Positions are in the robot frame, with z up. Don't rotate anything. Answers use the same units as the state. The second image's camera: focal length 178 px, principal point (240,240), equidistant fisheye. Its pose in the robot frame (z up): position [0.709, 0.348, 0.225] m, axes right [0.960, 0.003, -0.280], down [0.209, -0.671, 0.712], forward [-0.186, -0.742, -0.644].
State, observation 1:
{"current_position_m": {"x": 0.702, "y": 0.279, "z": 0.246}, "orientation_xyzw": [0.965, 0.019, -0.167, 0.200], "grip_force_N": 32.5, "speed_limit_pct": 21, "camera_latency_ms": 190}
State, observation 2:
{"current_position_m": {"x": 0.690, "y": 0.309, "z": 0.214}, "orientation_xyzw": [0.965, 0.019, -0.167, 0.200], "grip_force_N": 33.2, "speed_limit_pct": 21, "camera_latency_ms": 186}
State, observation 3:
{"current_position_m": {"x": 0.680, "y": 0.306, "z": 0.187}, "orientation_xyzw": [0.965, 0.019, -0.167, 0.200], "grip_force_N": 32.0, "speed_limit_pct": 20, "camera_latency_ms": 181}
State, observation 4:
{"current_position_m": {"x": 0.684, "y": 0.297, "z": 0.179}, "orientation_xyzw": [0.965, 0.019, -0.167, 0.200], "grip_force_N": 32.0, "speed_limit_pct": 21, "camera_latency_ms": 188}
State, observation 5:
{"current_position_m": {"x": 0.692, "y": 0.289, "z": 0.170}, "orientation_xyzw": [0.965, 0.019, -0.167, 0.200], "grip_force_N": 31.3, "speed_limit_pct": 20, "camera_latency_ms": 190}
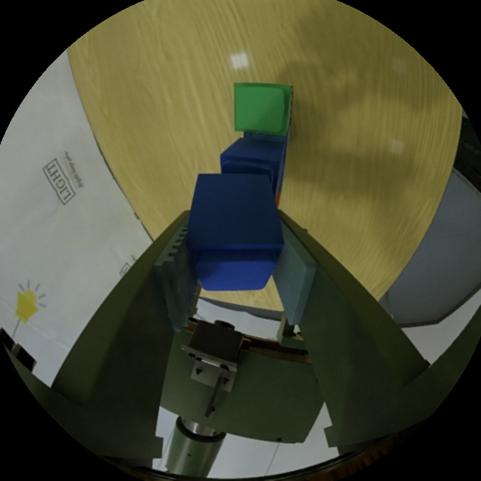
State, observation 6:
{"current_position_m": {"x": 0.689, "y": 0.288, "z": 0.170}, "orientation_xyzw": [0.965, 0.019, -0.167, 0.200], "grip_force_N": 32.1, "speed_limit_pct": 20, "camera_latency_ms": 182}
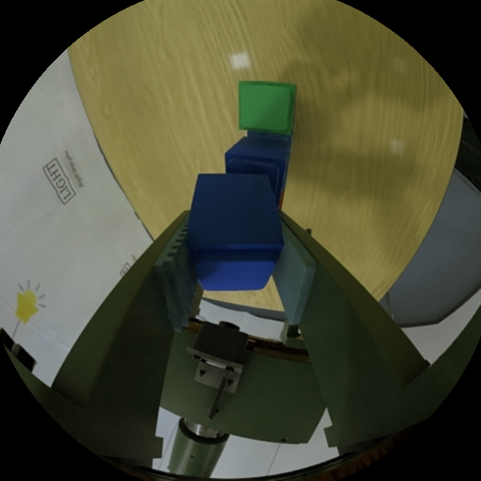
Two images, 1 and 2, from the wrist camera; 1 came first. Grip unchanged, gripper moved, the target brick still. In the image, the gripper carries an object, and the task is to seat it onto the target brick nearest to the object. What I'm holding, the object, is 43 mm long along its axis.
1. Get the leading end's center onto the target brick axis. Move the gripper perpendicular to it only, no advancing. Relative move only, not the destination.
{"x": 0.007, "y": 0.003, "z": 0.000}

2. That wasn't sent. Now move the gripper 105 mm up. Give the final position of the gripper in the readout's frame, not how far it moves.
{"x": 0.689, "y": 0.288, "z": 0.275}

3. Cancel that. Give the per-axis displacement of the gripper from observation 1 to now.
{"x": -0.013, "y": 0.009, "z": -0.076}

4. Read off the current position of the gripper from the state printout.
{"x": 0.689, "y": 0.288, "z": 0.170}

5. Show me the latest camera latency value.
182 ms
